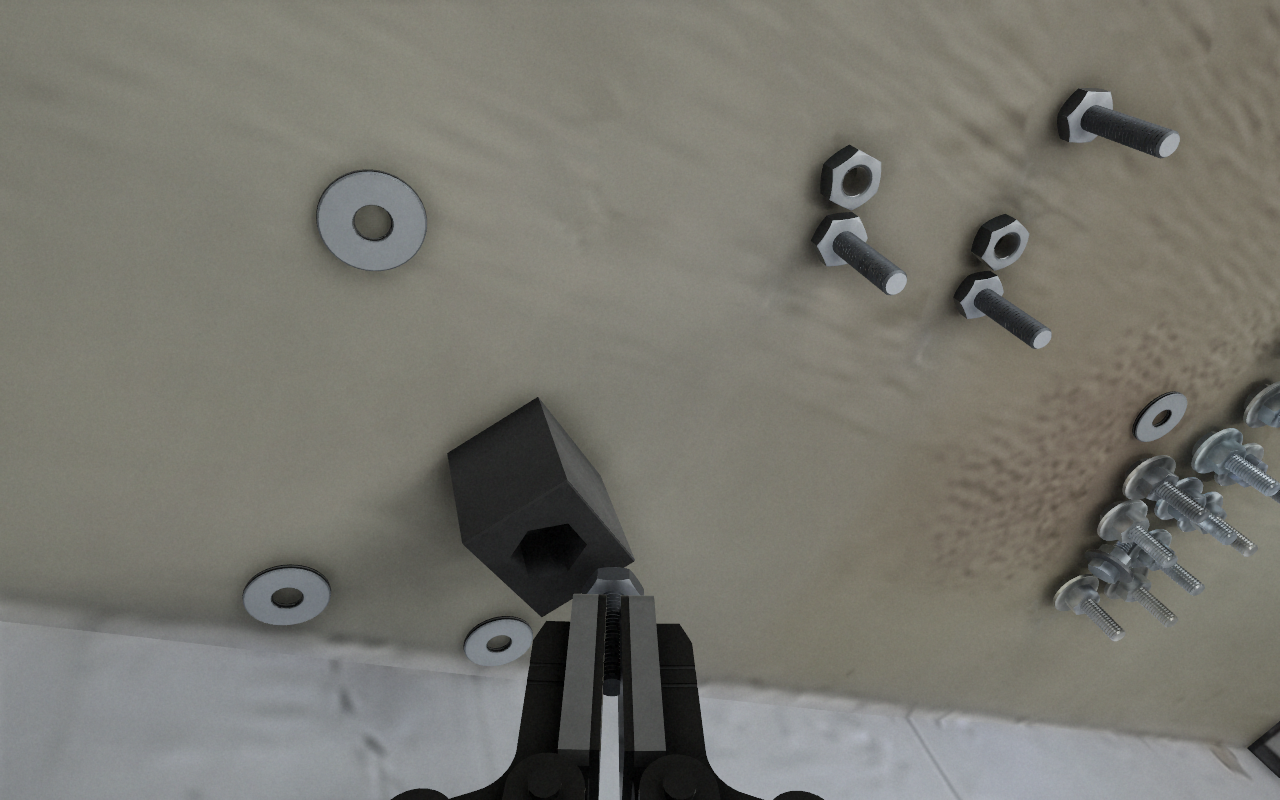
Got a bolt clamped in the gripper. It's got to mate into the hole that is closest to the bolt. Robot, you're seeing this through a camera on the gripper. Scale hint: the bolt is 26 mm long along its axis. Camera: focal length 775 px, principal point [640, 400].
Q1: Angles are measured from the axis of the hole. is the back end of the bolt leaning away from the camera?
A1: no
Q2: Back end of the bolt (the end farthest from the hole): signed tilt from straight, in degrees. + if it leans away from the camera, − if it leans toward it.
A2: -7.3°
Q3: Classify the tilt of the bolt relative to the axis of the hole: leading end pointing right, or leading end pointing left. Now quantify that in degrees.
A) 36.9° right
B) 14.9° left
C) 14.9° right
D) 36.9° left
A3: C
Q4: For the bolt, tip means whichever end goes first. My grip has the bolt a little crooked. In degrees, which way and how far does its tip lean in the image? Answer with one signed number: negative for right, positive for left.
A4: -14.9°
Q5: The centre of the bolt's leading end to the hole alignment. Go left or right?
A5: Left
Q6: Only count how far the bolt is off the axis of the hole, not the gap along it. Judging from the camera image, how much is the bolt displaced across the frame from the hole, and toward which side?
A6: 11 mm toward the right
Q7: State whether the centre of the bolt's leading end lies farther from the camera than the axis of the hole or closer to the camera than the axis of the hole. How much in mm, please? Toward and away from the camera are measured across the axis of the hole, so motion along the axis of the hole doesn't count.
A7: Farther, 7 mm
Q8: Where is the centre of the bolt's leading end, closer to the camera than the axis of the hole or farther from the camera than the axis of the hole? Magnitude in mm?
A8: Farther, 7 mm
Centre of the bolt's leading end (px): [613, 586]
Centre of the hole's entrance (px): [548, 552]
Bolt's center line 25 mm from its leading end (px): [611, 681]
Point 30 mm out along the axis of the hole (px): [580, 663]
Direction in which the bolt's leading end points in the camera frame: [-0.02, -0.51, 0.86]
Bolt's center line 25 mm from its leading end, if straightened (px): [647, 682]
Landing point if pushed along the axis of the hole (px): [601, 555]
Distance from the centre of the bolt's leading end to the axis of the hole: 13 mm
